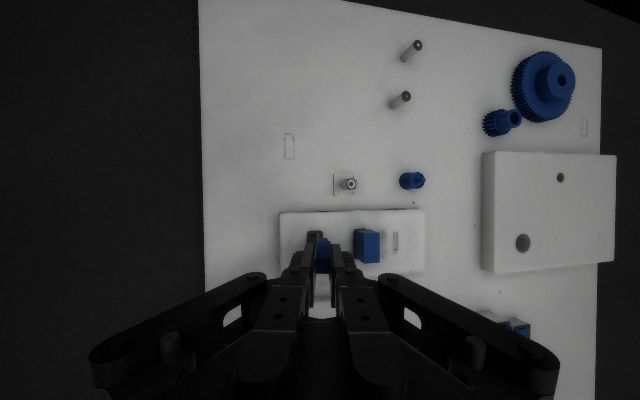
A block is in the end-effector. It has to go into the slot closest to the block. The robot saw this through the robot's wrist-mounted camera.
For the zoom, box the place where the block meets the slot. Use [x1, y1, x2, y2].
[280, 200, 380, 300]
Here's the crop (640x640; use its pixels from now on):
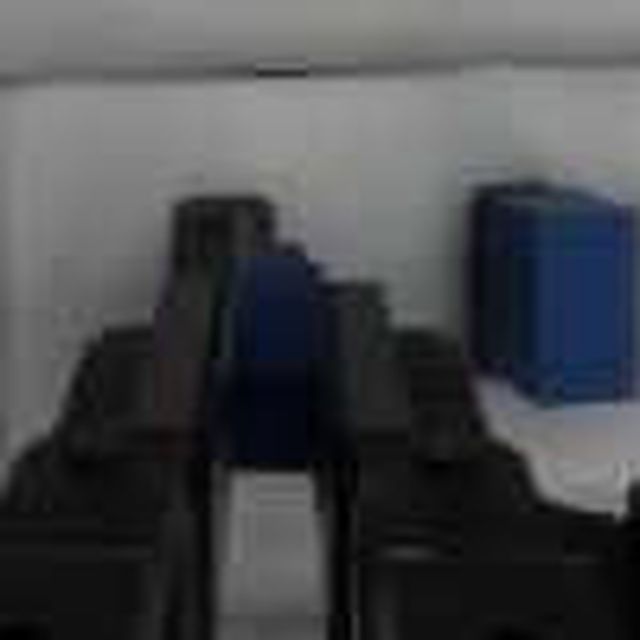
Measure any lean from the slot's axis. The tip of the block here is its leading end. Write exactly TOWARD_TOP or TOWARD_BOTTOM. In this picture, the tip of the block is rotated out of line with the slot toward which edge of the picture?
TOWARD_TOP
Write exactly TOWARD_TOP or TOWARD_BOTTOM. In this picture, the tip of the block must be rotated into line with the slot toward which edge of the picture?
TOWARD_BOTTOM
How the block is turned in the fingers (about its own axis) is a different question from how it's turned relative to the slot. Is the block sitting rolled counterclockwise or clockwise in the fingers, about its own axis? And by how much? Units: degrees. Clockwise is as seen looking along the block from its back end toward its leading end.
Clockwise, 2°
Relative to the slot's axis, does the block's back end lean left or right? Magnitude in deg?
Left, 14°
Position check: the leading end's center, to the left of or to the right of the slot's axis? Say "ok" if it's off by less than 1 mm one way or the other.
Right
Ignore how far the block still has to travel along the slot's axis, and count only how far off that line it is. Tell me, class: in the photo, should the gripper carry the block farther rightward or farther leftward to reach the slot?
It should carry it farther leftward.
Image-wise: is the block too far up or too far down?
Too far down
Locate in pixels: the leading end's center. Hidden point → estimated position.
[273, 319]
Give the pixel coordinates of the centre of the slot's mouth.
[224, 300]
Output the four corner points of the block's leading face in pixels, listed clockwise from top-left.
[247, 241], [305, 243], [299, 396], [242, 394]
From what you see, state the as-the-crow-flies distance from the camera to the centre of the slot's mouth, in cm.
17.8 cm
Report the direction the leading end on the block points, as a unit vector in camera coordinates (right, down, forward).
[0.01, -0.17, 0.99]
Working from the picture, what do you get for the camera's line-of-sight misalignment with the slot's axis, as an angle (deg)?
18°
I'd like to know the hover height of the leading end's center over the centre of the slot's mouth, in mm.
3.3 mm
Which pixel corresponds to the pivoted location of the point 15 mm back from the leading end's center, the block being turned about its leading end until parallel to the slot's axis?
[309, 352]
